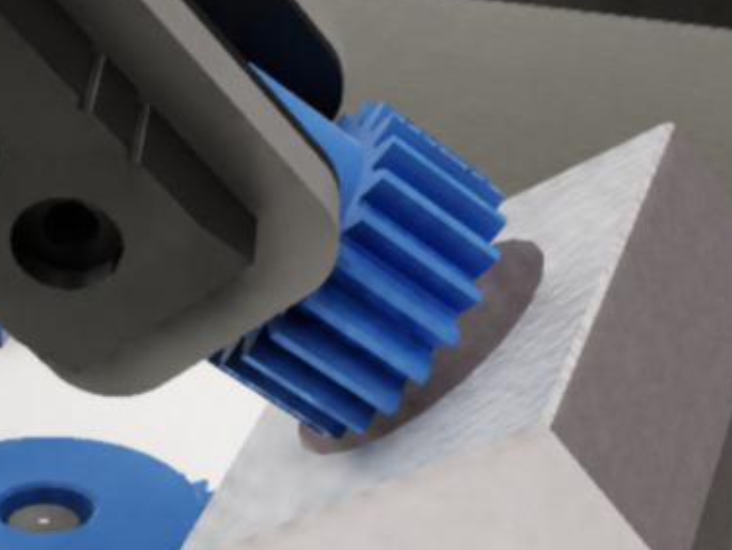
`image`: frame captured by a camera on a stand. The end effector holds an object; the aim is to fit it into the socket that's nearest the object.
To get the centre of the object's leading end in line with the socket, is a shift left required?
yes

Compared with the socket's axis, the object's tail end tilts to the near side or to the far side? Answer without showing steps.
near side

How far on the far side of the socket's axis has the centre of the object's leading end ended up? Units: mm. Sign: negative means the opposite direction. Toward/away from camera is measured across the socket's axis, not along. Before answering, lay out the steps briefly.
Leading end at (406, 307), socket at (419, 343)
Gap along the axis ≈ 4.1 mm
Pushed straight in, it lands at (439, 347)
Its miss has a component of 16.4 px to the near side
Scale that way ≈ 4.64 px/mm
Offset = 16.4 / 4.64 = 3.5 mm
Final answer: -3.5

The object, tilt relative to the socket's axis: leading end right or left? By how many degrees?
15° right

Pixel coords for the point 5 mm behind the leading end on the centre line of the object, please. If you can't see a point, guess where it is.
(353, 271)

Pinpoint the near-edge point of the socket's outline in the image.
(456, 387)

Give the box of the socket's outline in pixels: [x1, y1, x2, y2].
[299, 240, 543, 454]

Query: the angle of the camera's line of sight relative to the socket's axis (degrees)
70

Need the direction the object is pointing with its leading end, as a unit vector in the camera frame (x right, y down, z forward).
[0.74, 0.53, 0.41]

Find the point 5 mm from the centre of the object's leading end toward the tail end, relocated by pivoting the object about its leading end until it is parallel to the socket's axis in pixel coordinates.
(364, 257)

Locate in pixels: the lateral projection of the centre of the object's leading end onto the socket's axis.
(386, 304)
